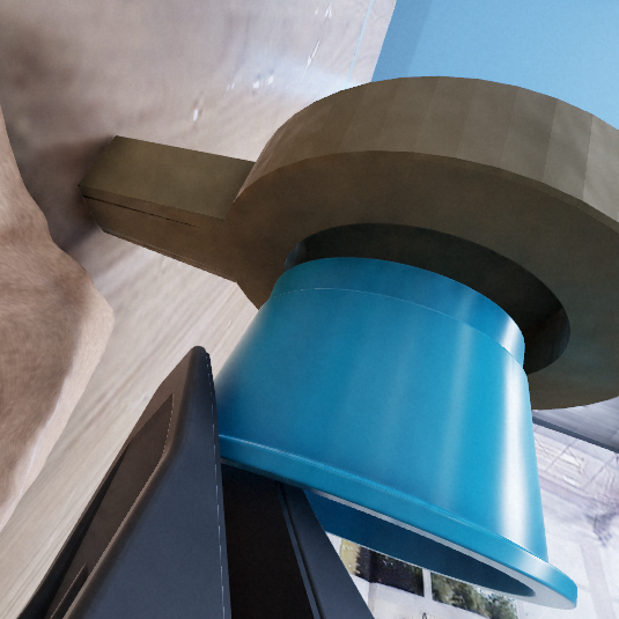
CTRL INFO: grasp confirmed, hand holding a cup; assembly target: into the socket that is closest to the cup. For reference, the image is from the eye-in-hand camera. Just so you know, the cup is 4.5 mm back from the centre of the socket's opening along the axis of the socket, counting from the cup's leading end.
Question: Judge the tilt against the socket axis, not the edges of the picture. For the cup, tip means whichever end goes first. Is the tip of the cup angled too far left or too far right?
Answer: Too far left
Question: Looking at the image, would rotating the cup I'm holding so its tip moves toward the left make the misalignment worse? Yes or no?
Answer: Yes
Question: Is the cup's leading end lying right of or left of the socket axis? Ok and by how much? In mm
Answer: left, 3.8 mm
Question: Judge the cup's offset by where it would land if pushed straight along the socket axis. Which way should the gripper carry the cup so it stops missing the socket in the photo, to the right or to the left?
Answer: It should carry it to the right.
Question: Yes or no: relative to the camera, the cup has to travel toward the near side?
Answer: Yes
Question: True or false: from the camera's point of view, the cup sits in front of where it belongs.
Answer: False
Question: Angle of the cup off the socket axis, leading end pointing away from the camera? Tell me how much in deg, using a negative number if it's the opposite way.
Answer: -1.9
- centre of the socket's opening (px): x=409, y=314
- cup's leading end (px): x=387, y=327
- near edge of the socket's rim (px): x=438, y=231
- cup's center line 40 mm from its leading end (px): x=340, y=510
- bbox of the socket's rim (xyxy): [283, 223, 570, 380]
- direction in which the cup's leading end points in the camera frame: [0.35, -0.83, 0.43]
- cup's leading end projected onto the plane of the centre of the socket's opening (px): x=392, y=310
